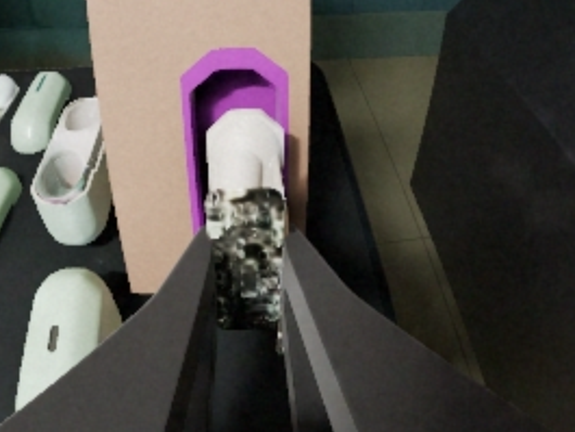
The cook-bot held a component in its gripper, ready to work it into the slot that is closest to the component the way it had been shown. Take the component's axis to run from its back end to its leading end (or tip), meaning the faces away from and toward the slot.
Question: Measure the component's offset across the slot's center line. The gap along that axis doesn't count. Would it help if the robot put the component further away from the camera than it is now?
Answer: No

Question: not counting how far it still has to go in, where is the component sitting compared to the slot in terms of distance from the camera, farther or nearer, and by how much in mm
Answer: farther, 3 mm

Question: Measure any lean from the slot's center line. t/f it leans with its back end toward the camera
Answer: false

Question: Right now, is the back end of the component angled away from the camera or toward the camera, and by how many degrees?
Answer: Away from the camera, 5 degrees

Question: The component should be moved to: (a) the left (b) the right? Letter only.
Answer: a

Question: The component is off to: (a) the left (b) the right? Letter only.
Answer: b

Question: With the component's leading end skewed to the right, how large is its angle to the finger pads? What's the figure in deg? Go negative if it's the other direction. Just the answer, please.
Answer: 0

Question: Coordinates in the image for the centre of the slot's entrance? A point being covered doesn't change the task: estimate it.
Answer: [238, 178]

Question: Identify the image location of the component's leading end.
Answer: [246, 206]

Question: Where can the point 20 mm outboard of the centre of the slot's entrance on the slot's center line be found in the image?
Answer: [239, 223]
